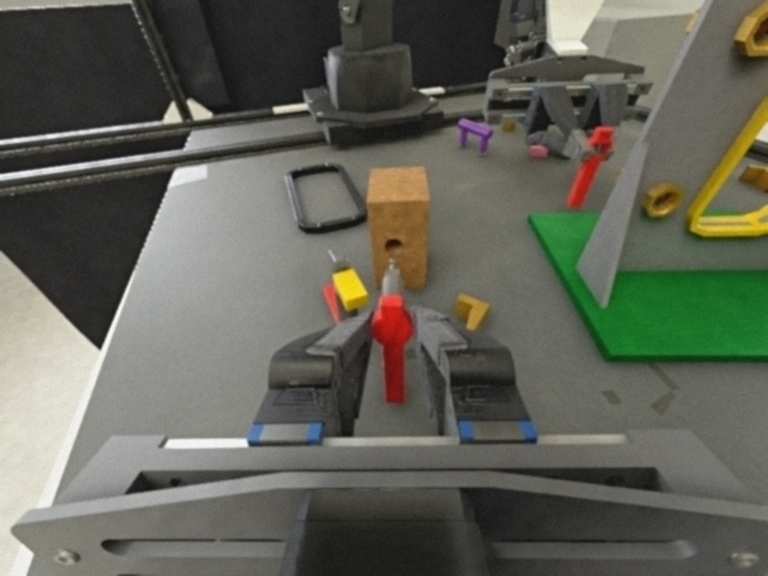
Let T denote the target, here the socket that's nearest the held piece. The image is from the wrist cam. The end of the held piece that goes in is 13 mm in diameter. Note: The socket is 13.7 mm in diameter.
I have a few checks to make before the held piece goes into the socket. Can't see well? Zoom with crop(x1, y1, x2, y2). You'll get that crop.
crop(350, 220, 460, 330)
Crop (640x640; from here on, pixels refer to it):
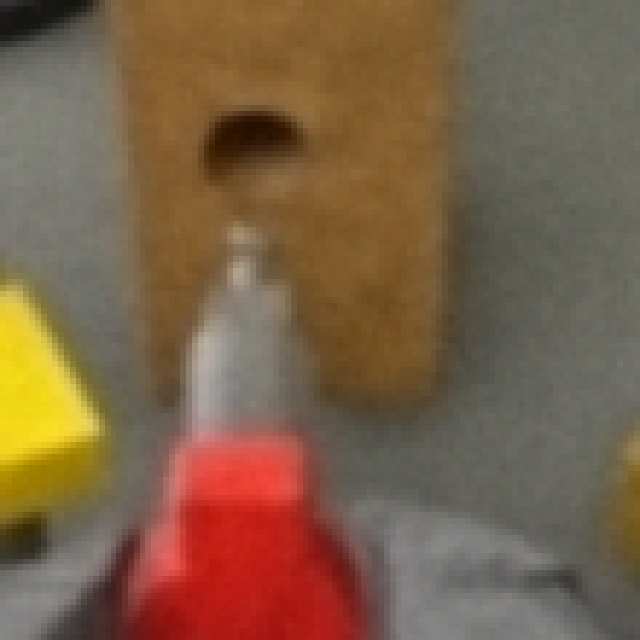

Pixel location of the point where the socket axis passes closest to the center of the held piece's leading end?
[255, 241]

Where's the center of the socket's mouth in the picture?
[255, 155]

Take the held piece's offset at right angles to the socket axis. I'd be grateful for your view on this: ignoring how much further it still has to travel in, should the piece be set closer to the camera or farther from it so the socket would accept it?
closer

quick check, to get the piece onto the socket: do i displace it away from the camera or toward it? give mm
toward the camera, 2 mm

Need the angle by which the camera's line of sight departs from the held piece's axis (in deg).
27°

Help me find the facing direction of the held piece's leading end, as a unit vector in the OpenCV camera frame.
[0.03, -0.52, 0.85]

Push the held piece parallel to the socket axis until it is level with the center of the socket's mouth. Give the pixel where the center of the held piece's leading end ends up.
[251, 168]

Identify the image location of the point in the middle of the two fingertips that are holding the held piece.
[245, 570]

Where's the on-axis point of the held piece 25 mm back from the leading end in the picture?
[249, 361]

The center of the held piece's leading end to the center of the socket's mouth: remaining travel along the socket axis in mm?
17 mm

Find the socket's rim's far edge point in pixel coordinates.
[255, 199]

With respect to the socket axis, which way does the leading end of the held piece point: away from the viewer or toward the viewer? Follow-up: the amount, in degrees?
away, 12°

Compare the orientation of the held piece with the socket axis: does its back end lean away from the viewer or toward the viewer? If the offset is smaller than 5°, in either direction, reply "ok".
toward

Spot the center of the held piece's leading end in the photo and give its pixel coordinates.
[250, 255]

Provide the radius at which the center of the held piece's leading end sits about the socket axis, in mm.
2 mm
